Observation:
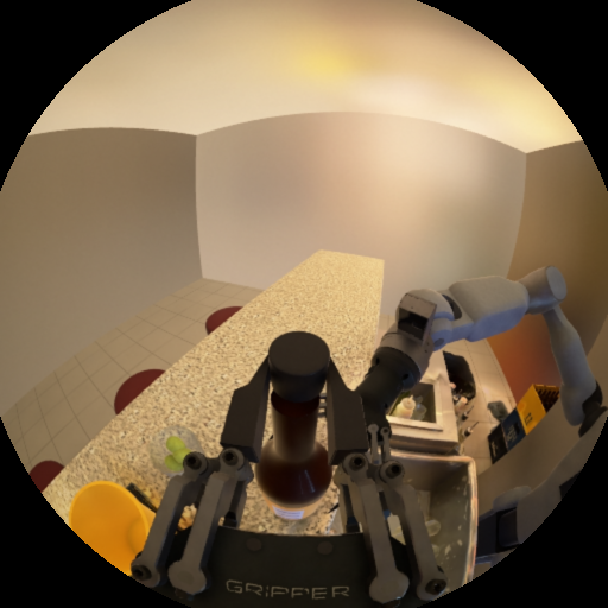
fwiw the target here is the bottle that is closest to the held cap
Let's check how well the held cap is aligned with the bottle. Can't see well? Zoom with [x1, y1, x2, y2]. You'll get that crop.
[230, 320, 350, 440]
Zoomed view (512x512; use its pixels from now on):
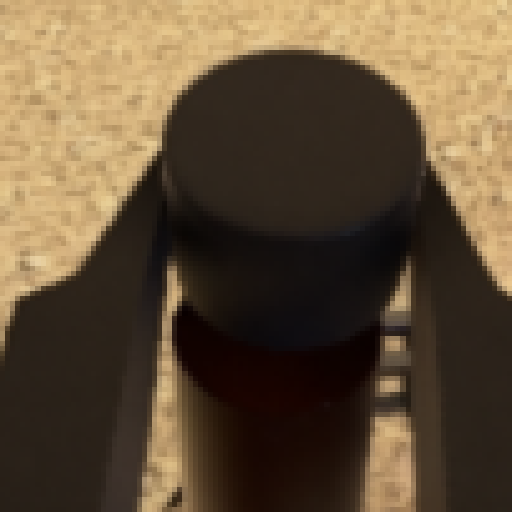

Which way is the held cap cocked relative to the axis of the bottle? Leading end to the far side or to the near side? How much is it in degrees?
Far side, 7°

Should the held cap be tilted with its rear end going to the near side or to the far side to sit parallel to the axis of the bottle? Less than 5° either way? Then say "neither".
Far side

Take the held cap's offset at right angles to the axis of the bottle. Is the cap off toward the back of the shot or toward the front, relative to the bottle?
Toward the back

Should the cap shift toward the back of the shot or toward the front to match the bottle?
Toward the front

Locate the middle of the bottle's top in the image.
[278, 324]

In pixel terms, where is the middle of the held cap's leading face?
[289, 252]

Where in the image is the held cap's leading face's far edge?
[292, 167]

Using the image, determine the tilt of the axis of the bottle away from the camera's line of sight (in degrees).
39°

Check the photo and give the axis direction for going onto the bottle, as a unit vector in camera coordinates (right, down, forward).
[-0.04, 0.88, 0.46]

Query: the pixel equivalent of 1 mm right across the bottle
7.7

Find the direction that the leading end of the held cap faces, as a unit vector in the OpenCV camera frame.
[-0.04, 0.83, 0.56]

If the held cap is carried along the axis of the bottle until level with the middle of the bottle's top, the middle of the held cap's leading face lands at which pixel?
[288, 279]

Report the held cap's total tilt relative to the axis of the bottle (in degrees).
7°
